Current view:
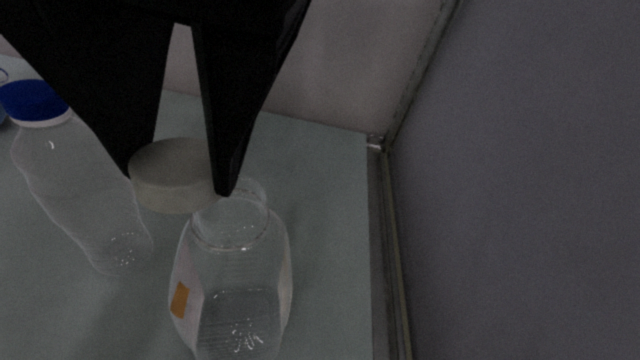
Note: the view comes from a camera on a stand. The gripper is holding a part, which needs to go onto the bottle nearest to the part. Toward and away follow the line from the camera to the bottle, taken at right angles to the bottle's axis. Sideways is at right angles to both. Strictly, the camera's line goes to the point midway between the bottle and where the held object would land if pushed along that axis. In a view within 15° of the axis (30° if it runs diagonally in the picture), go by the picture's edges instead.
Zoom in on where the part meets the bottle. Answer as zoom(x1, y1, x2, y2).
zoom(30, 80, 300, 350)
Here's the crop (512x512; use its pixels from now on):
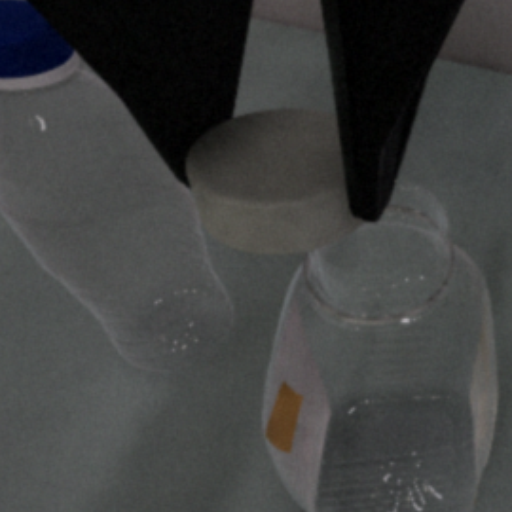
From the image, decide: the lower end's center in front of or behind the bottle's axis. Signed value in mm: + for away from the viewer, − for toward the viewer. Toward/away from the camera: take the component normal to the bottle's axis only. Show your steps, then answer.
Lower end at x=293, y=197, bottle at x=378, y=223
Gap along the axis ≈ 2.9 mm
Pushed straight on, it lands at x=295, y=204
Its miss has a component of 32.0 px away from the viewer
Scale that way ≈ 2.66 px/mm
Offset = 32.0 / 2.66 = 12.0 mm
So: 12.0
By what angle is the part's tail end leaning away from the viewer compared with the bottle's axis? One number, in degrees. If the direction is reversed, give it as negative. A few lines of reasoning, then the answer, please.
If it were straight, the part would be seen about 45° from end-on
It's seen about 50° from end-on
Its tail end leans 50 - 45 = 5° away from the viewer, so its lower end points toward the viewer
So: 5
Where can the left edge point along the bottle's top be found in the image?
x=304, y=236
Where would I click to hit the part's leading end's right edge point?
x=376, y=187
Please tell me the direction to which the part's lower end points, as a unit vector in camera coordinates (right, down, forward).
[-0.18, 0.77, 0.61]
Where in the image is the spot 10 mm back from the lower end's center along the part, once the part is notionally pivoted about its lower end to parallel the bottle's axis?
x=286, y=170
